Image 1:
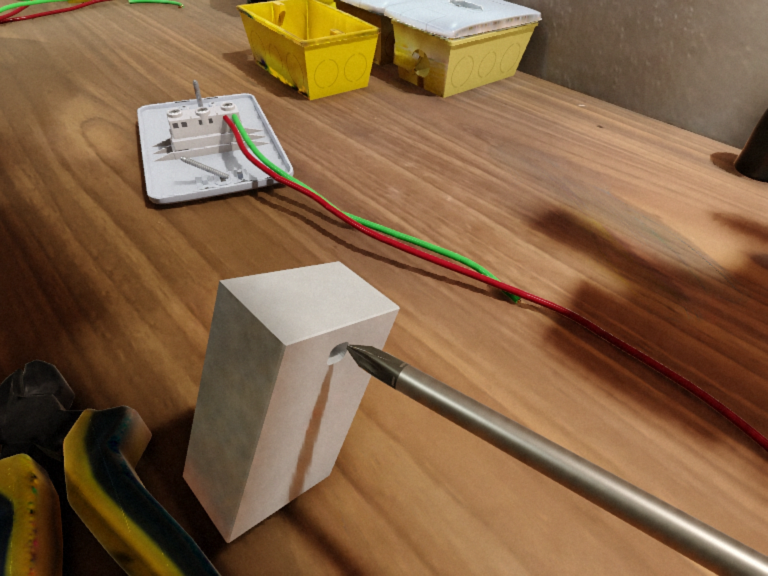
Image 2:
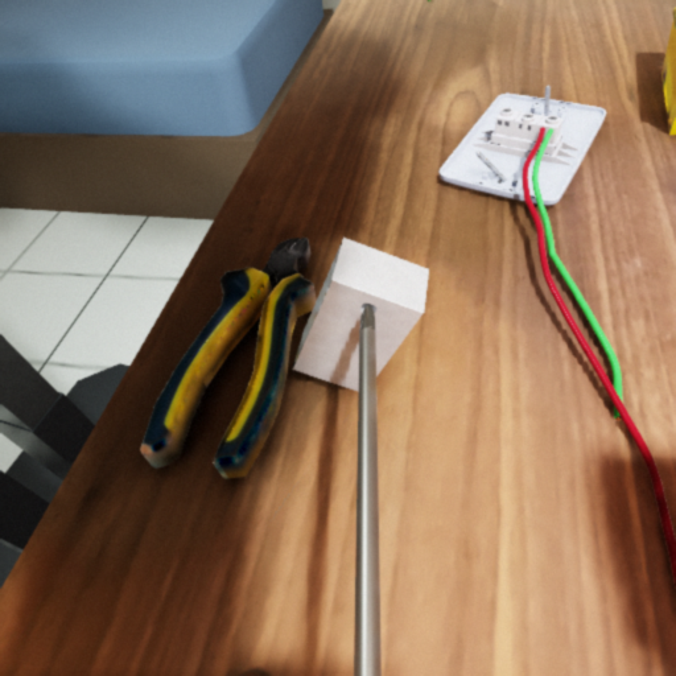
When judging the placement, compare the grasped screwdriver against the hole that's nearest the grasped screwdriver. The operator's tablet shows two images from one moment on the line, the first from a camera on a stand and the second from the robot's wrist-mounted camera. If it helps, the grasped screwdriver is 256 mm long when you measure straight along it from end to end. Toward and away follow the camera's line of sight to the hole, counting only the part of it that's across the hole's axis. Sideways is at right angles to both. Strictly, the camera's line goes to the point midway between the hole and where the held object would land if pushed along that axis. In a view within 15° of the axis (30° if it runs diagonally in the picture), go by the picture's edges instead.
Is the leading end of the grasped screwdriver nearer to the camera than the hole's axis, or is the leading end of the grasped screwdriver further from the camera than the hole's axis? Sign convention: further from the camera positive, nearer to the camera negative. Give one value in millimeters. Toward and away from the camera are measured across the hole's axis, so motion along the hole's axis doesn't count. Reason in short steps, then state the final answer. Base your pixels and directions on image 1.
Image 1: leading end at (347, 346), hole at (338, 353)
Image 2: leading end at (367, 305), hole at (368, 309)
Let g be the gap along the axis, d the offset away from image 1's camera, and s the offset downward in image 1
s ≈ -2.6 mm
In image 1 it looks 0.6 mm out along the axis: 0.89 g + 0.46 d + 0.01 s = 0.6
In image 2 it looks -0.6 mm across the axis (right is positive): 0.59 d - 0.8 s = -0.6
Solving: g = 3.1 mm, d = -4.5 mm
Answer: -4.5
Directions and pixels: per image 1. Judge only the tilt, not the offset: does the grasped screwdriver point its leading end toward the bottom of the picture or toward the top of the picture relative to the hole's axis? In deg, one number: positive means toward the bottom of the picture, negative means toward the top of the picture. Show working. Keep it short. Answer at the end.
Leading end at (347, 346)
50 mm back along its center line: (572, 472)
If it were straight, that would be at (544, 520)
The difference has a component of 54.7 px toward the top of the picture
At about 5.89 px/mm, that's 54.7 / 5.89 = 9.3 mm
Its rear end leans asin(9.3 / 50) = 11° that way, so its leading end points toward the bottom of the picture
Answer: 11
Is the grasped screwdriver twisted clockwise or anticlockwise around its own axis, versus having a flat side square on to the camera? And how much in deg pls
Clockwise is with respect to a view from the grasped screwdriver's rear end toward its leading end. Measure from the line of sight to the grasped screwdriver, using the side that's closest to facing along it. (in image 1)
33° anticlockwise
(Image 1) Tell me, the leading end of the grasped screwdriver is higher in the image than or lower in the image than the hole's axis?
higher
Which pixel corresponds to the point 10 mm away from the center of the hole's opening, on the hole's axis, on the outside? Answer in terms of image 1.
(367, 380)
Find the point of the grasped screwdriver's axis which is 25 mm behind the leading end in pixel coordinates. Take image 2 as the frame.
(367, 353)
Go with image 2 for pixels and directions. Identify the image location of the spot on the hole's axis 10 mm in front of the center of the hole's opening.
(364, 328)
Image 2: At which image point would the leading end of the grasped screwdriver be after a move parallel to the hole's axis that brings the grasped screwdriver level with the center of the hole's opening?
(368, 300)
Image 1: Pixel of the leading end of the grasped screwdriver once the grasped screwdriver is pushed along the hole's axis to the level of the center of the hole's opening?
(339, 338)
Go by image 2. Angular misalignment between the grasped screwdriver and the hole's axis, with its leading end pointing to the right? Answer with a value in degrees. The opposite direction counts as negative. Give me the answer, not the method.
-8
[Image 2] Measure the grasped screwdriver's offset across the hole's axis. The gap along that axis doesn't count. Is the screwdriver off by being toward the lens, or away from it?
Toward the lens, 5.2 mm.
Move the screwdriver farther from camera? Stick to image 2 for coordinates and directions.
Yes
